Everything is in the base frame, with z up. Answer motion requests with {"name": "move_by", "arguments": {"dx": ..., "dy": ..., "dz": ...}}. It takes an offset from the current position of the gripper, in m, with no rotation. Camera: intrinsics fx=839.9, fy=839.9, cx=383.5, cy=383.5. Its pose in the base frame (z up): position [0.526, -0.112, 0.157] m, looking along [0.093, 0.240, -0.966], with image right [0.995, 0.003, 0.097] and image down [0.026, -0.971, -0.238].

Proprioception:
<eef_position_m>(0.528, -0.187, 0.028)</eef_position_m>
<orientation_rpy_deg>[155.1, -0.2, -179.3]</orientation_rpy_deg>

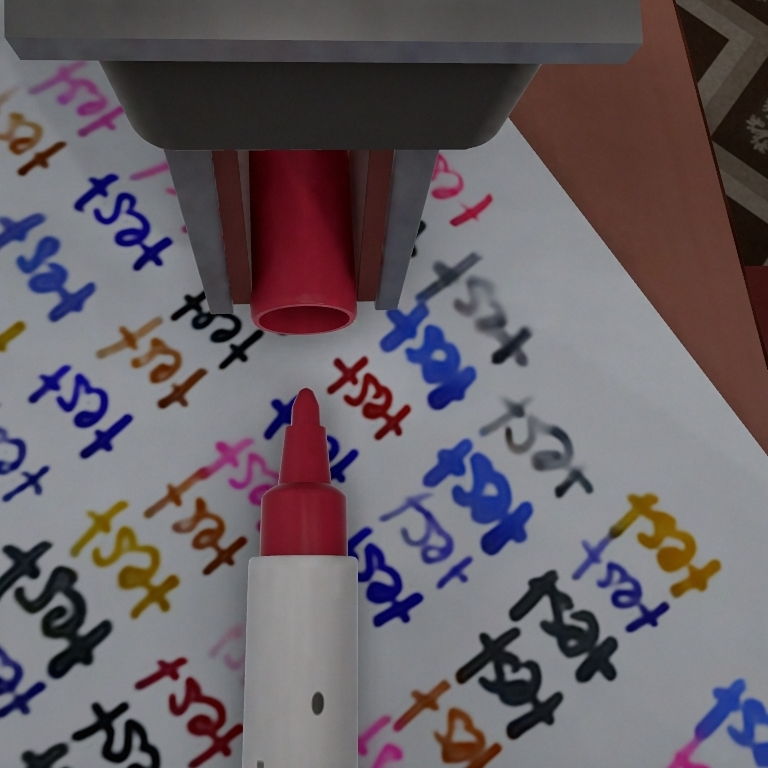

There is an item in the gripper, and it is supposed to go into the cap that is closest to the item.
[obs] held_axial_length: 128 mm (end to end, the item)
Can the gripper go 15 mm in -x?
{"name": "move_by", "arguments": {"dx": -0.015, "dy": 0.000, "dz": 0.000}}

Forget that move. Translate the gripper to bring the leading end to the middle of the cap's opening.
{"name": "move_by", "arguments": {"dx": -0.001, "dy": 0.009, "dz": 0.008}}

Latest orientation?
[155.1, -0.2, -179.3]
